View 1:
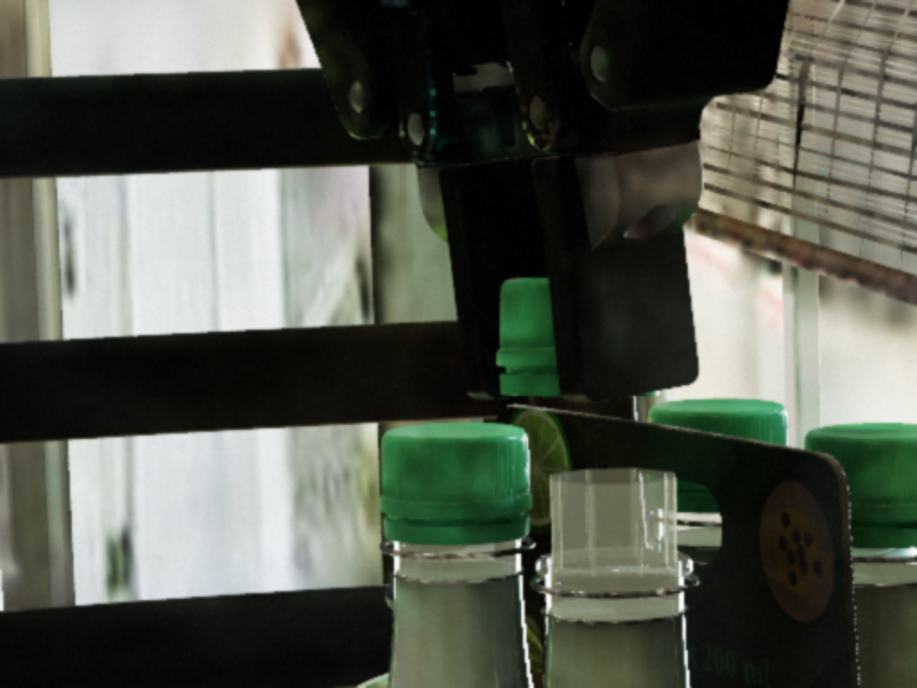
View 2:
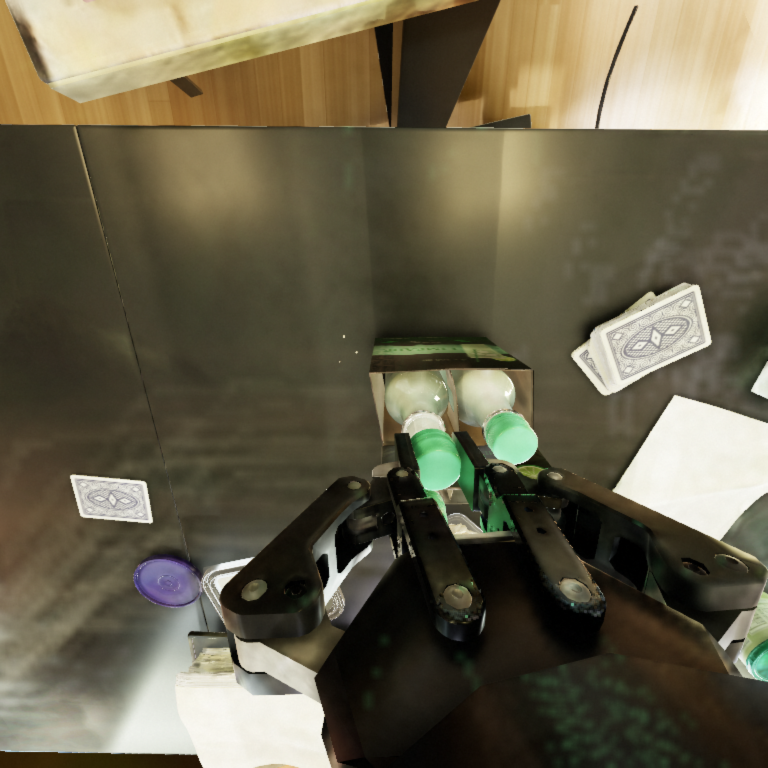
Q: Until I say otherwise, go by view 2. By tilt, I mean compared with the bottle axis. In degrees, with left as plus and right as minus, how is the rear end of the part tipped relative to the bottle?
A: -3°
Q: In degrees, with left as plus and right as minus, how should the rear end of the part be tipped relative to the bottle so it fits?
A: +3°
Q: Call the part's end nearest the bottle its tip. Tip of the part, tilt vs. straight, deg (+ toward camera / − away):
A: 5°
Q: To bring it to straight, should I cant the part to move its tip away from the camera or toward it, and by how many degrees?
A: Tip away from the camera, 5°
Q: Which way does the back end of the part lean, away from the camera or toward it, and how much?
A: Away from the camera, 5 degrees.
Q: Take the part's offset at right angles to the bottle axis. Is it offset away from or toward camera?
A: Toward
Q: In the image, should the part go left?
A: Yes
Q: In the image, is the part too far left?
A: No
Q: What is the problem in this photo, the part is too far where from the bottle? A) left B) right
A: B
